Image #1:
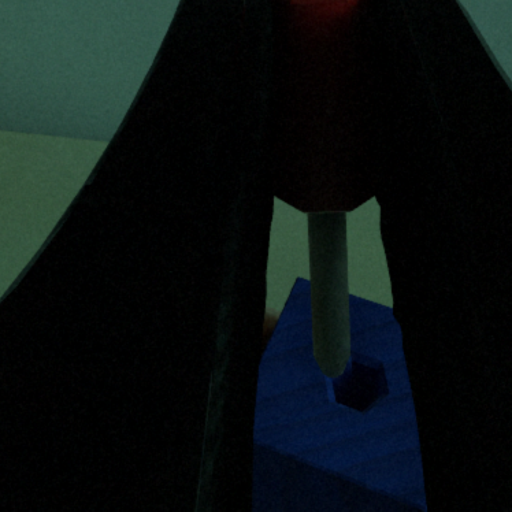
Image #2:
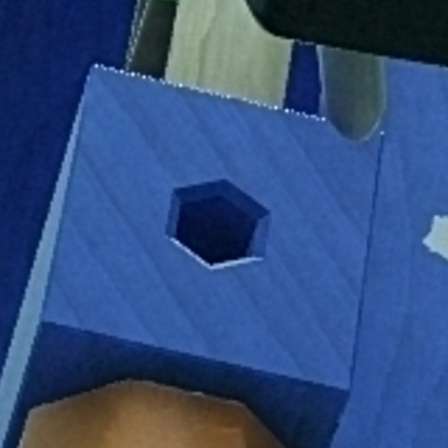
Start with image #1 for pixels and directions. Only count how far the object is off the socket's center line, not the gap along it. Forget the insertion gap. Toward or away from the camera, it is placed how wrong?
Too much toward the camera

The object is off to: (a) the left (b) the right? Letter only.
a

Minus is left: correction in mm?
3 mm

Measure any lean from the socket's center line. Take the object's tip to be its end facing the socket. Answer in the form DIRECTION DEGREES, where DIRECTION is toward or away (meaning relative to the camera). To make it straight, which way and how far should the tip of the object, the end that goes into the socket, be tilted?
away 17

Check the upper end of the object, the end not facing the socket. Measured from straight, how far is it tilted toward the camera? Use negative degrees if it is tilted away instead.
-17°

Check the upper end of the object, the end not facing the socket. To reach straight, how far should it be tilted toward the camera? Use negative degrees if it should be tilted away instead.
17°
